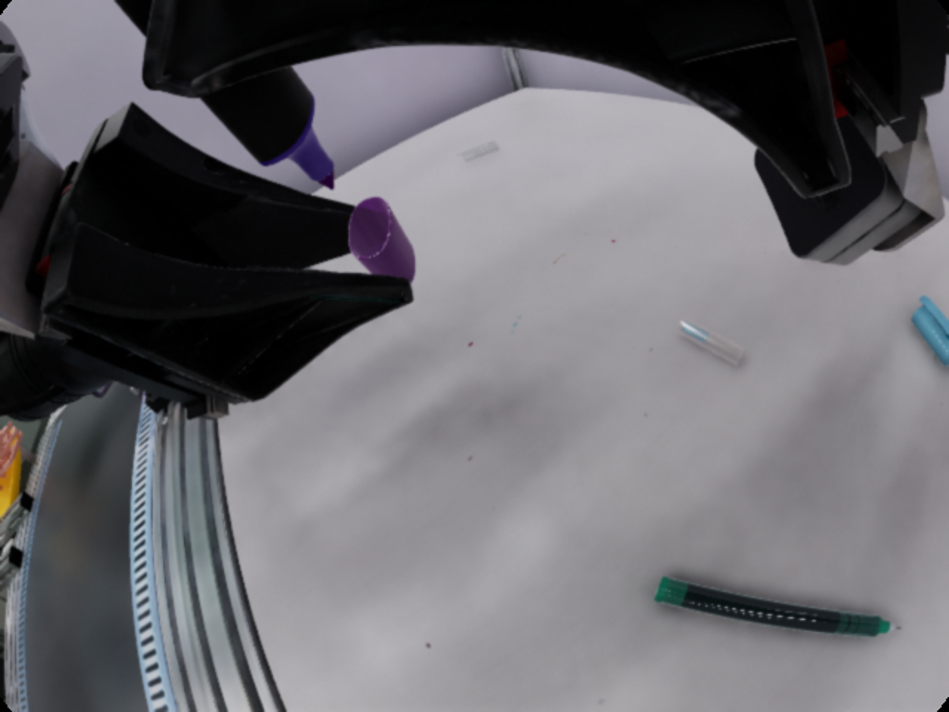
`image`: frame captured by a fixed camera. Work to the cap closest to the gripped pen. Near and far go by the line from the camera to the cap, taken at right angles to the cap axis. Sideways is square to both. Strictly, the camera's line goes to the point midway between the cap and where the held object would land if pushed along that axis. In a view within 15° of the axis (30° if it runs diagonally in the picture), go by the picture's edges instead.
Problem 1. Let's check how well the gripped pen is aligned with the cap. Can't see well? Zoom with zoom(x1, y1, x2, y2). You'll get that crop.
zoom(260, 110, 480, 330)
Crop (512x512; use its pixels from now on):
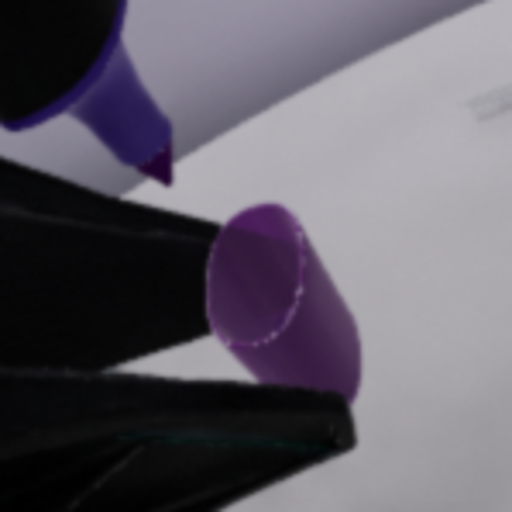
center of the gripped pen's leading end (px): [171, 174]
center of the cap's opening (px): [254, 271]
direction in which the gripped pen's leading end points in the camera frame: [0.21, 0.26, 0.94]
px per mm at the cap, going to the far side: 4.8
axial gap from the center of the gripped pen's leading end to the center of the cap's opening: 28.2 mm
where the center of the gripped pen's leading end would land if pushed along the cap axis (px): [255, 287]
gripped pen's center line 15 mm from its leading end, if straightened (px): [115, 98]
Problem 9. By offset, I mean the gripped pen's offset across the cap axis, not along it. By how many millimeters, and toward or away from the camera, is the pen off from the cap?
2.8 mm toward the camera.
